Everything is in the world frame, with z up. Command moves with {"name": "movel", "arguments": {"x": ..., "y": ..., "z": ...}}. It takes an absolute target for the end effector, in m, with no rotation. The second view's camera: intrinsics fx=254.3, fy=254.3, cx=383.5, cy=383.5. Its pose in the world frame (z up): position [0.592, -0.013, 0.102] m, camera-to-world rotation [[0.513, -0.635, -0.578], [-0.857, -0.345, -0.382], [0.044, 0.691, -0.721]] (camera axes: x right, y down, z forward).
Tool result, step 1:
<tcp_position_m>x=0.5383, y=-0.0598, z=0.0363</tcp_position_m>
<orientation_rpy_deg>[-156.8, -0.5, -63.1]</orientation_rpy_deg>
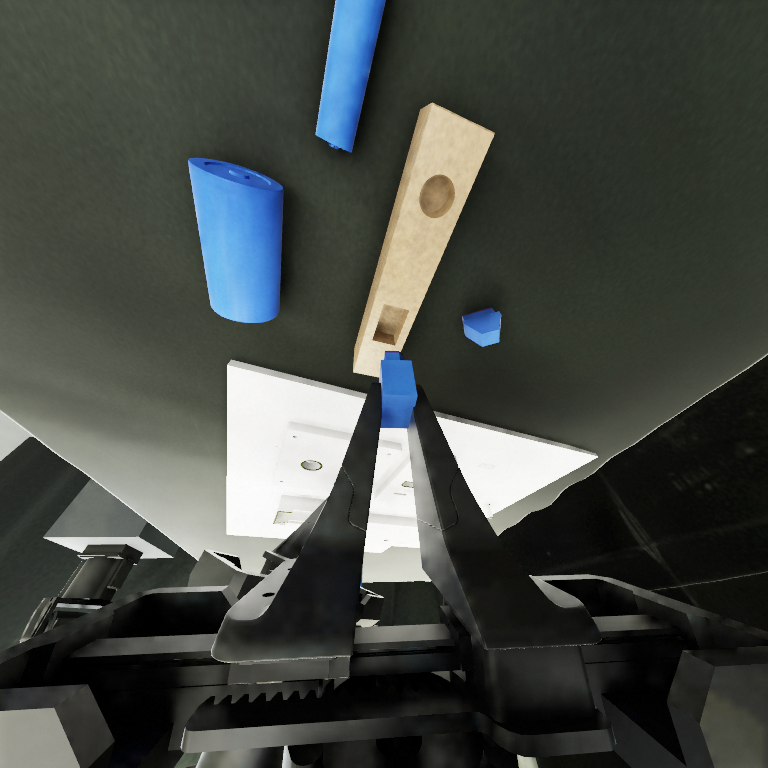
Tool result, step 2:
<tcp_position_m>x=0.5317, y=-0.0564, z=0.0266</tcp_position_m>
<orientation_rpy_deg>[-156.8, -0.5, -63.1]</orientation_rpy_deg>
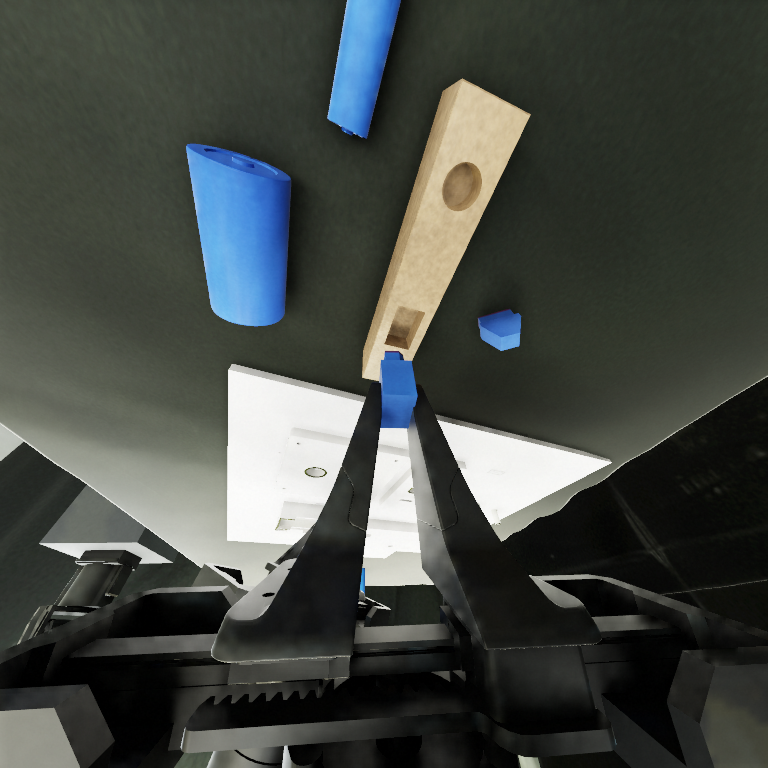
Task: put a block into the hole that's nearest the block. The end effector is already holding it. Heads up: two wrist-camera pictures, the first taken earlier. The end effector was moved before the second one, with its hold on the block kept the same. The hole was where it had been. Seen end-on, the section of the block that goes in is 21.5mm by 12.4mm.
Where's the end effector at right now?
x=0.5317, y=-0.0564, z=0.0266

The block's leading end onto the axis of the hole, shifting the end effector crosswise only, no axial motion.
{"name": "movel", "arguments": {"x": 0.5398, "y": -0.0600, "z": 0.0266}}

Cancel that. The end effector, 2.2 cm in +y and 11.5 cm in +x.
{"name": "movel", "arguments": {"x": 0.6467, "y": -0.0344, "z": 0.0266}}

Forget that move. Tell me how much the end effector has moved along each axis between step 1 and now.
x=-0.0066, y=0.0034, z=-0.0097
